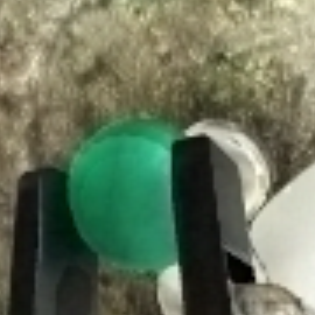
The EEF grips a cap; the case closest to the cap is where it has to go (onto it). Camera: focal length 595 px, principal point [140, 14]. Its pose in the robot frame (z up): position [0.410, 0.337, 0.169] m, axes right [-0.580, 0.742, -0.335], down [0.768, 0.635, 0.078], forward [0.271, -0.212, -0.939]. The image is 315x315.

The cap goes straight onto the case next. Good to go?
No. Move the cap 8 mm to the right and 10 mm toward the bottom of the picture. Then guide it straight on.

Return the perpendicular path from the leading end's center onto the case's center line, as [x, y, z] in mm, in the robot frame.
[3.0, 12.1, 0.0]

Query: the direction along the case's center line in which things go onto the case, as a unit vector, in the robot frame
[0.00, 0.00, -1.00]

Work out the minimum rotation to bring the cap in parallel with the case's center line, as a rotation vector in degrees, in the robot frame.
[2, 0, 0]

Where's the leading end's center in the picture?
[145, 187]

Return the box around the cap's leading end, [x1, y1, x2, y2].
[78, 116, 217, 258]

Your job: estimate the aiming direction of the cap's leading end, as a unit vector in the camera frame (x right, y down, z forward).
[0.31, -0.10, 0.95]

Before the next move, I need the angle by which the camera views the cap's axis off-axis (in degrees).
28°

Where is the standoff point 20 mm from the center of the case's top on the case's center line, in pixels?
[196, 210]

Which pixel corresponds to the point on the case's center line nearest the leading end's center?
[179, 236]

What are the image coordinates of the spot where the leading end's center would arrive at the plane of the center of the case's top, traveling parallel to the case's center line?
[186, 143]
